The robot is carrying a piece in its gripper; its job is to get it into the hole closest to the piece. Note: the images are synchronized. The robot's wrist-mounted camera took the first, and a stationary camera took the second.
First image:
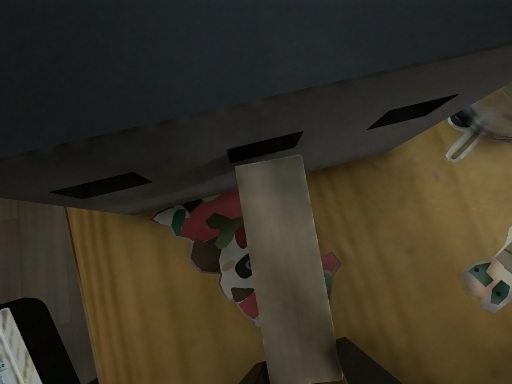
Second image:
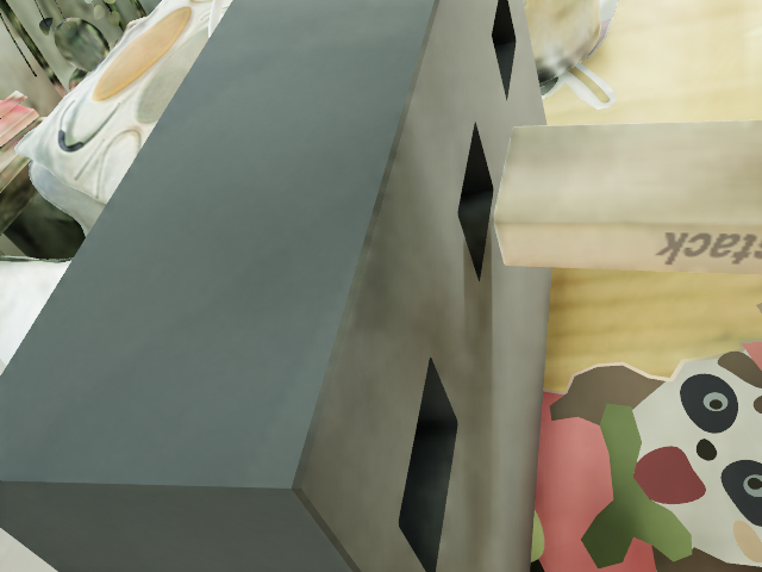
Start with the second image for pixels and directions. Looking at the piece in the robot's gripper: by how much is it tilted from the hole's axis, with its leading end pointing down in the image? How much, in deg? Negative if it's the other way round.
-6

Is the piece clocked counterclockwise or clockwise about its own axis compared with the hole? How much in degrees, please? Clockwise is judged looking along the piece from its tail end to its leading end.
Counterclockwise, 8°

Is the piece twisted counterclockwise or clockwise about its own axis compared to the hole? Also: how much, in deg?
Counterclockwise, 8°

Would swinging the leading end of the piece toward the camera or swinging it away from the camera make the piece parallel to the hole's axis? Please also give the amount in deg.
Toward, 1°
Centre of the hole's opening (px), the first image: (264, 148)
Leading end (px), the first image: (268, 163)
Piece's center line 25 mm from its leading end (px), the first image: (280, 230)
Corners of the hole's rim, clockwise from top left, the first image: (226, 149), (304, 130), (294, 147), (230, 163)
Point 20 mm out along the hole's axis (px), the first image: (278, 199)
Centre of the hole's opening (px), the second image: (477, 200)
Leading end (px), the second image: (507, 195)
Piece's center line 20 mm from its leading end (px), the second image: (615, 196)
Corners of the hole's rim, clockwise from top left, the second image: (475, 119), (493, 189), (479, 283), (457, 213)
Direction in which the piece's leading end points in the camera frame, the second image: [-0.93, -0.05, 0.36]
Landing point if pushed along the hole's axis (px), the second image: (477, 198)
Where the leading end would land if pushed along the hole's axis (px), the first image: (264, 148)
